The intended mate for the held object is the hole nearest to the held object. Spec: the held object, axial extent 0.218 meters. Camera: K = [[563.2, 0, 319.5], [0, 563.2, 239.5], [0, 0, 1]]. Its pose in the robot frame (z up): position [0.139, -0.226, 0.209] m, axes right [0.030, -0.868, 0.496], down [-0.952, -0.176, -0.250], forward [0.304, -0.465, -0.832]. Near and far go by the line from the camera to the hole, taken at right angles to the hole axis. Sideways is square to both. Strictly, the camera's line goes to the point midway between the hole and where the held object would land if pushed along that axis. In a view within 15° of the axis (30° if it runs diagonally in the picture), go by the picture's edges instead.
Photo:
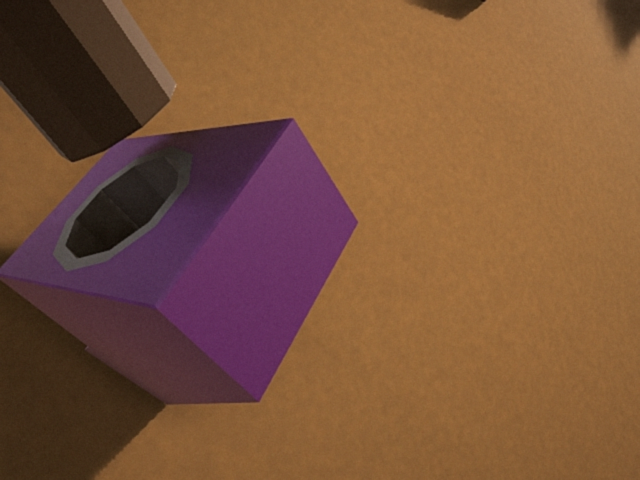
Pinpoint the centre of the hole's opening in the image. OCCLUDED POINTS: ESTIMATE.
(122, 204)
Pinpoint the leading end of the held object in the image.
(120, 121)
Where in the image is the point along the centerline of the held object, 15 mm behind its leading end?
(83, 72)
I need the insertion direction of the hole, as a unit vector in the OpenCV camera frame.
[0.46, 0.65, 0.60]
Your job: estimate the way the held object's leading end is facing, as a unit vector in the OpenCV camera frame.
[0.43, 0.71, 0.55]
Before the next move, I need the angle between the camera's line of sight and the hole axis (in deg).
68
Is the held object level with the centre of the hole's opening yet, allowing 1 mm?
No
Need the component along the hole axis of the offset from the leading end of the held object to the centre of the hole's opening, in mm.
14.9
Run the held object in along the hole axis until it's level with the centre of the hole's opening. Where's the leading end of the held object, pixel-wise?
(155, 162)
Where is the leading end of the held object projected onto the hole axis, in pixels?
(83, 163)
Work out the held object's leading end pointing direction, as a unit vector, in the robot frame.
[-0.50, -0.76, -0.42]
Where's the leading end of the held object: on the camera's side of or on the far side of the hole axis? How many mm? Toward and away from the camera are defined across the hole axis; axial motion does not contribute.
7.8 mm to the far side
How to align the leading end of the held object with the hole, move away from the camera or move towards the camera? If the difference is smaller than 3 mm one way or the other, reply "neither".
Towards
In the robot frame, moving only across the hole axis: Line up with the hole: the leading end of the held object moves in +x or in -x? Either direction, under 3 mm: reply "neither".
-x
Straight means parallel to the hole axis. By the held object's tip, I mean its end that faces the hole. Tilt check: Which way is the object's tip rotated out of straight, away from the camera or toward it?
The tip is rotated 3° toward the camera.
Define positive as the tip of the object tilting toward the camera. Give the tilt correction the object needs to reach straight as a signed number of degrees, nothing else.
-3
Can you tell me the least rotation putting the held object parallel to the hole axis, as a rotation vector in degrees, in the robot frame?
[0, -2, 4]
